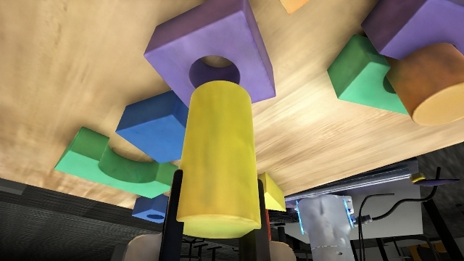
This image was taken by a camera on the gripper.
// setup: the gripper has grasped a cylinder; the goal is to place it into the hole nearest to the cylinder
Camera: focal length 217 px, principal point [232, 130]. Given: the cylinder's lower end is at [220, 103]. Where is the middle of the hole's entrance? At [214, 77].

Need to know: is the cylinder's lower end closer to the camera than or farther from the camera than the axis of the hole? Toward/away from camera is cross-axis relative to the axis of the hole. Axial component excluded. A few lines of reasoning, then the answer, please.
Leading end at [220, 103], hole at [214, 77]
Gap along the axis ≈ 35.0 mm
Pushed straight in, it lands at [223, 68]
Its miss has a component of 10.1 px closer to the camera
Scale that way ≈ 1.08 px/mm
Offset = 10.1 / 1.08 = 9.4 mm
So: Closer

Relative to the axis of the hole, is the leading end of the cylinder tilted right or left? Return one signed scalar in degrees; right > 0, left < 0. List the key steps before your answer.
Leading end at [220, 103]
50 mm back along its center line: [218, 175]
If it were straight, that would be at [214, 175]
The difference has a component of 3.1 px right
At about 2.01 px/mm, that's 3.1 / 2.01 = 1.5 mm
Its rear end leans asin(1.5 / 50) = 2° that way, so its leading end points left
So: -2
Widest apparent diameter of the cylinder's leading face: 61 px
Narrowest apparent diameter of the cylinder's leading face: 42 px
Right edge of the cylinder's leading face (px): [250, 106]
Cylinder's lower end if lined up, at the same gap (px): [210, 112]
